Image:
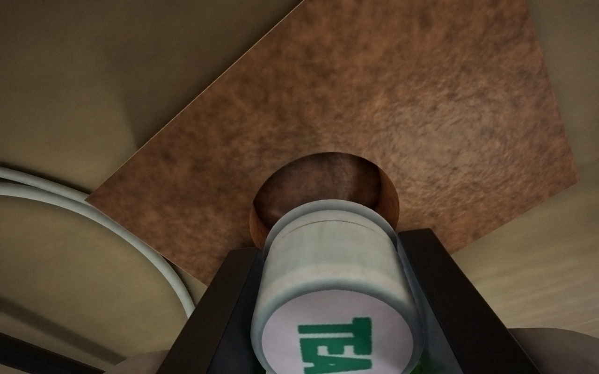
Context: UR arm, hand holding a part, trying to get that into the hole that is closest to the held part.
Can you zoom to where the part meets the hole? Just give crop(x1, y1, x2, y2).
crop(190, 74, 490, 374)
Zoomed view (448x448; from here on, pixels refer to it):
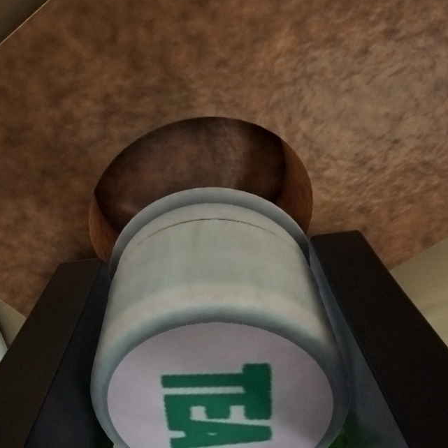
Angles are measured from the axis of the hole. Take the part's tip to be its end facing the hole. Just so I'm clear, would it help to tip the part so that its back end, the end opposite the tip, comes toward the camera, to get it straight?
No
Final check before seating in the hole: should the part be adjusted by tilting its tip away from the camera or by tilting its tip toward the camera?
It should be adjusted by tilting its tip 7° toward the camera.
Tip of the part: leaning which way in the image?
Right
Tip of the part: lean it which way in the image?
Left
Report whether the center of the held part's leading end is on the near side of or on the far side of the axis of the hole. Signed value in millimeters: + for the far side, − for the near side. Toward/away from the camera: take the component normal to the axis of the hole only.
5.6
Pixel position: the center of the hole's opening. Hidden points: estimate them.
[202, 221]
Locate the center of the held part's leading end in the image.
[210, 278]
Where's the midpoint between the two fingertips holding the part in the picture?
[214, 304]
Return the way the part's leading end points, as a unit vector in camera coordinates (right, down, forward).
[0.06, -0.40, 0.92]
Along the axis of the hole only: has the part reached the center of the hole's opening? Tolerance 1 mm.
No
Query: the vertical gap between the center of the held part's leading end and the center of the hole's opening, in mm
7.5 mm
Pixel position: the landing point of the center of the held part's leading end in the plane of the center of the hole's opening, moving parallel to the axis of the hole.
[202, 248]
